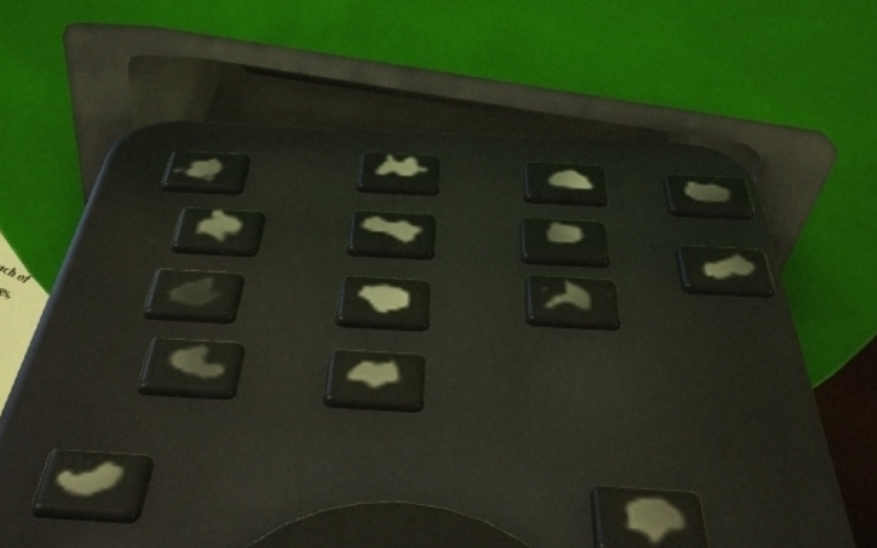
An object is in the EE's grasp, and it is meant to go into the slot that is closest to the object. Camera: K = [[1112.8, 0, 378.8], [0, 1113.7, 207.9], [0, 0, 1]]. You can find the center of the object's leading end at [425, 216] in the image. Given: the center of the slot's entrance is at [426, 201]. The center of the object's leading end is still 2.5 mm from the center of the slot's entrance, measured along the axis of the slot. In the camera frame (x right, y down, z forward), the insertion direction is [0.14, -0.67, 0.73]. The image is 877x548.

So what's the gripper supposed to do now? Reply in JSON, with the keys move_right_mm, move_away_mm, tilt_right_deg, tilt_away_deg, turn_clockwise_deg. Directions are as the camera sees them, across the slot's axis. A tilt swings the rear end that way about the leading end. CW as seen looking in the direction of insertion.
{"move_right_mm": -0.2, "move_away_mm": 0.3, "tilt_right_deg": -4, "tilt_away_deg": 1, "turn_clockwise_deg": 5}
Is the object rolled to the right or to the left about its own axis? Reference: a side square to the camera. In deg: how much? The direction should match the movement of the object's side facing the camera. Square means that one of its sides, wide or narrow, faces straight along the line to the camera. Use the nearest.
left, 1.1 deg
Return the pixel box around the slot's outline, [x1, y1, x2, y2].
[125, 45, 769, 337]
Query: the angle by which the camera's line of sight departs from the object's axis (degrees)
42.1 deg
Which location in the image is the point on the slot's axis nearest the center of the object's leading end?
[423, 218]
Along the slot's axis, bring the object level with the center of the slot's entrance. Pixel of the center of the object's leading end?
[428, 199]
